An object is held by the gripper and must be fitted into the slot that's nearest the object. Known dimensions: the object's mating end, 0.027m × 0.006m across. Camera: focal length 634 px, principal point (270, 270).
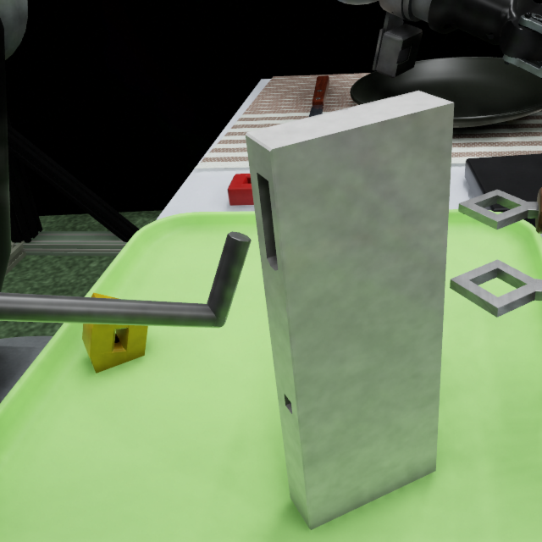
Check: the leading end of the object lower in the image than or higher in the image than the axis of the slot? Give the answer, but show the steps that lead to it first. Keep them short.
Leading end at (235, 282), slot at (267, 224)
Gap along the axis ≈ 14.3 mm
Pushed straight in, it lands at (283, 267)
Its miss has a component of 45.6 px down in the image
Scale that way ≈ 3.61 px/mm
Offset = 45.6 / 3.61 = 12.6 mm
Answer: Lower
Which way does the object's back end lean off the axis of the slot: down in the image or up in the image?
Up
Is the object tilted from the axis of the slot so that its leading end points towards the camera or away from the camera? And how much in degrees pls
Away, 15°
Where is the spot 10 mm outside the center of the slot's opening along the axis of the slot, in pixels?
(234, 234)
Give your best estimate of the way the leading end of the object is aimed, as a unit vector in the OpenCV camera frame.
[0.85, 0.08, 0.52]
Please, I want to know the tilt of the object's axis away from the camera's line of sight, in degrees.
62°
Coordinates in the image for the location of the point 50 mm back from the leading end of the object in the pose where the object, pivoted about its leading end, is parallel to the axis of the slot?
(47, 343)
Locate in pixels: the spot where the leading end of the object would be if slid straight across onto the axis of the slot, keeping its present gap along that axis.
(220, 238)
